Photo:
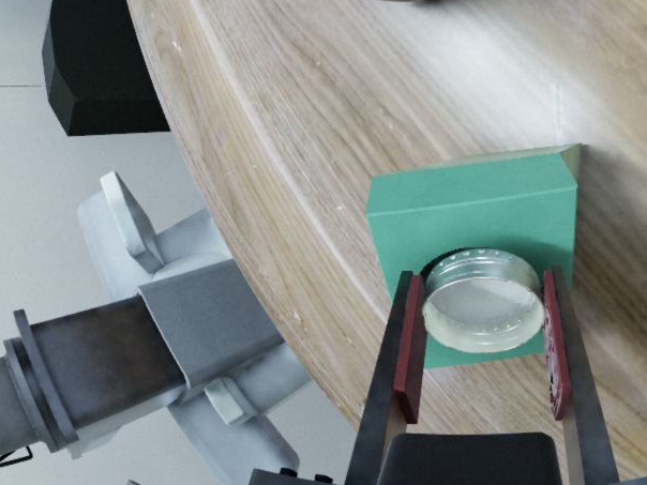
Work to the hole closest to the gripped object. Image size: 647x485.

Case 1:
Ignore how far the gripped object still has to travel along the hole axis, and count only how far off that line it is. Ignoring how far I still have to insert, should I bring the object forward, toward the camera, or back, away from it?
I should bring it back.

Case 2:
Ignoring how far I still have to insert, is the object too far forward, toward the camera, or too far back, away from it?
It's too far forward.

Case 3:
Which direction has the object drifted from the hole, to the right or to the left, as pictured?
It has drifted to the right.

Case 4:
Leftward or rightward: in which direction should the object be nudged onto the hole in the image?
Leftward

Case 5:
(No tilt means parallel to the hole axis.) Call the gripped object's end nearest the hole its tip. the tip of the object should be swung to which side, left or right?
left

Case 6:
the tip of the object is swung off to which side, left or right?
right
